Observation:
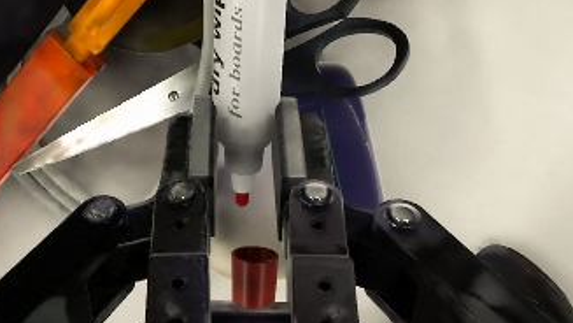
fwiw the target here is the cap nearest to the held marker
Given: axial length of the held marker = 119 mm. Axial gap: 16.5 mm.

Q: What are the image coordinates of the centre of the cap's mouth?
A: [255, 253]

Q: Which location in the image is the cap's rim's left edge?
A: [235, 252]

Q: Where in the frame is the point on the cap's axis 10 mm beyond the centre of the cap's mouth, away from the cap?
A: [256, 222]

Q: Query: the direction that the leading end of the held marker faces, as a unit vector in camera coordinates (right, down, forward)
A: [0.00, 0.90, 0.43]

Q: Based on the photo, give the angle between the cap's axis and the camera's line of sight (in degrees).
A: 70

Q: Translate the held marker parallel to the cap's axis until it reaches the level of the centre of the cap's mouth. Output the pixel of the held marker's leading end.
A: [239, 257]

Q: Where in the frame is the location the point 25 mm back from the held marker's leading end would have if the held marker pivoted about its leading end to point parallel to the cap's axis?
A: [244, 123]

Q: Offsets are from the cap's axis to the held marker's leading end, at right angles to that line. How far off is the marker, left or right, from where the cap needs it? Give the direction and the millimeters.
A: 4.7 mm left

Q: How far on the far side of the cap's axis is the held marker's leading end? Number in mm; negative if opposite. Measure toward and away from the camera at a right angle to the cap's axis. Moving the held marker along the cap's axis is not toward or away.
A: -3.9

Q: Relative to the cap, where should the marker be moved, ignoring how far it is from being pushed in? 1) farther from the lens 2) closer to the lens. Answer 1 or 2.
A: 1

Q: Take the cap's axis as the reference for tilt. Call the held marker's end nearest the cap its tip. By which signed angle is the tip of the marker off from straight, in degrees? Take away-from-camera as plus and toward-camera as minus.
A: +19°

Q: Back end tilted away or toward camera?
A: toward
